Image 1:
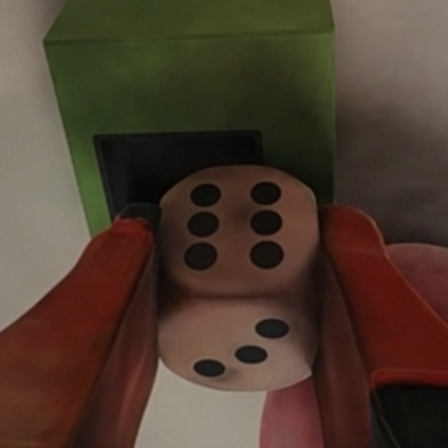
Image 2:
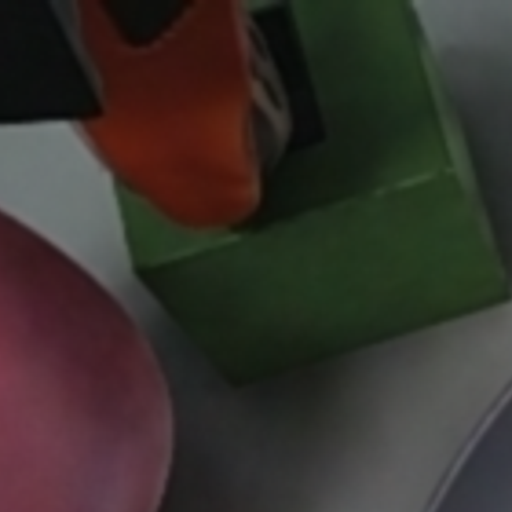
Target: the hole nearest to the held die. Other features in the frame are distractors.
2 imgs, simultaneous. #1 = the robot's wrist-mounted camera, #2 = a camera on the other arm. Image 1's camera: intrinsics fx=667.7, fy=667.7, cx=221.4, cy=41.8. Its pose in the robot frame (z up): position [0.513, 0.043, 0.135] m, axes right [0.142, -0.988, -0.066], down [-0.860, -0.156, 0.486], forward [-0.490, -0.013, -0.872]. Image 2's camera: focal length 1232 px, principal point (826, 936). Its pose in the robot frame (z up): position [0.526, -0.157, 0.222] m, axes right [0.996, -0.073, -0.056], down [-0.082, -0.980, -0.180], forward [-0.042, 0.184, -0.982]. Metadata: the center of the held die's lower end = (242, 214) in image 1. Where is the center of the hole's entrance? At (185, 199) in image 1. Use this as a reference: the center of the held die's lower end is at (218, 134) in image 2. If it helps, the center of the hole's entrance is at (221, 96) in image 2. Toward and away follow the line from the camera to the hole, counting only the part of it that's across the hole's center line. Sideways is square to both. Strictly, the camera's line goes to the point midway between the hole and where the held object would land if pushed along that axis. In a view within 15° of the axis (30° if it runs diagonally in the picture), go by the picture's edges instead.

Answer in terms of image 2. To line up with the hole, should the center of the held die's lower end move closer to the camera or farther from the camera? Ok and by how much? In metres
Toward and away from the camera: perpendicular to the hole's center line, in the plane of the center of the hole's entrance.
0.011 m farther
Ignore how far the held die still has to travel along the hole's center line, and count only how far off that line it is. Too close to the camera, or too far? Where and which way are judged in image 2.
Too close.
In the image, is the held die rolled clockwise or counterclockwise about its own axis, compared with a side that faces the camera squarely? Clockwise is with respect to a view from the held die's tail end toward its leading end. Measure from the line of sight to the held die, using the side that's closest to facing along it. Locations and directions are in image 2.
Clockwise
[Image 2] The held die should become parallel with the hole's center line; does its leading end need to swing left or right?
Left
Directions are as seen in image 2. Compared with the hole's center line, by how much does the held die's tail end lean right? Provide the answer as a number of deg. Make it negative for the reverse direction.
-6.6
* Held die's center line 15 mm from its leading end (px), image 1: (241, 282)
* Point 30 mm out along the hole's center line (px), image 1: (164, 328)
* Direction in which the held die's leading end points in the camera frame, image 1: [0.04, -0.58, 0.81]
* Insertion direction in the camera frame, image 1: [0.07, -0.49, 0.87]
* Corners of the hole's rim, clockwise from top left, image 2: (125, 56), (284, 6), (319, 137), (156, 188)
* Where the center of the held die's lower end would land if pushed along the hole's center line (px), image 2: (228, 149)
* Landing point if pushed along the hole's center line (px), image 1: (243, 202)
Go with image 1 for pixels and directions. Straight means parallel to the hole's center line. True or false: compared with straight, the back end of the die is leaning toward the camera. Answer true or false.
false
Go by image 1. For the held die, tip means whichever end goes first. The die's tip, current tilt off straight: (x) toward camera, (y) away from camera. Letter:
x
